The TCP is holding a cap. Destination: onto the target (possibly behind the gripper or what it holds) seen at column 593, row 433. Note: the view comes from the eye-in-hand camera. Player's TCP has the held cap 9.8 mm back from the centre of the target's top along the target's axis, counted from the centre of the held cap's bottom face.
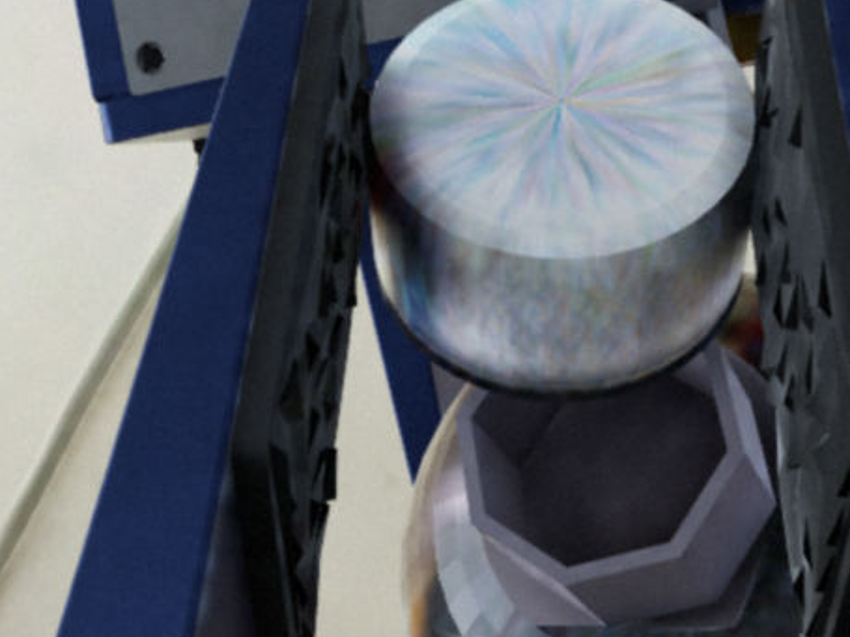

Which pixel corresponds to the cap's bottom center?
(558, 246)
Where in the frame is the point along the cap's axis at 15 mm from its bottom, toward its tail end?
(559, 129)
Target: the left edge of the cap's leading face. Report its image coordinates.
(375, 241)
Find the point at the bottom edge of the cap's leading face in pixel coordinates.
(564, 402)
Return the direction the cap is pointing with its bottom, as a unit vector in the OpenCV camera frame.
[0.04, 0.69, 0.73]
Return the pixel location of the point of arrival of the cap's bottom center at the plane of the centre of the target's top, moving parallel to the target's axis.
(587, 292)
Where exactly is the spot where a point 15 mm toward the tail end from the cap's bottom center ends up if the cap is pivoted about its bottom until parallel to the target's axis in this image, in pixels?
(507, 167)
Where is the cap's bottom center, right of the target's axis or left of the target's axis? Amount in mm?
0 mm
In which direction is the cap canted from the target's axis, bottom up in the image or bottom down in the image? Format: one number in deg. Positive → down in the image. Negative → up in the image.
+12.4
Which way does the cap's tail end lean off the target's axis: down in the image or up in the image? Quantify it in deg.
Up, 12.4 deg
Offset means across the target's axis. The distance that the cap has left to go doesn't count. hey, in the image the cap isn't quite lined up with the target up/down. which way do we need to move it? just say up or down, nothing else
down
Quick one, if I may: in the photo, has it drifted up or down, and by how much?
Up, 13 mm
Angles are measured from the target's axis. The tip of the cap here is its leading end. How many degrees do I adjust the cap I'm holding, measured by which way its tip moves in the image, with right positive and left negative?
16.0°
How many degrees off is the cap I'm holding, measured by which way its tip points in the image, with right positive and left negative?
-16.0°
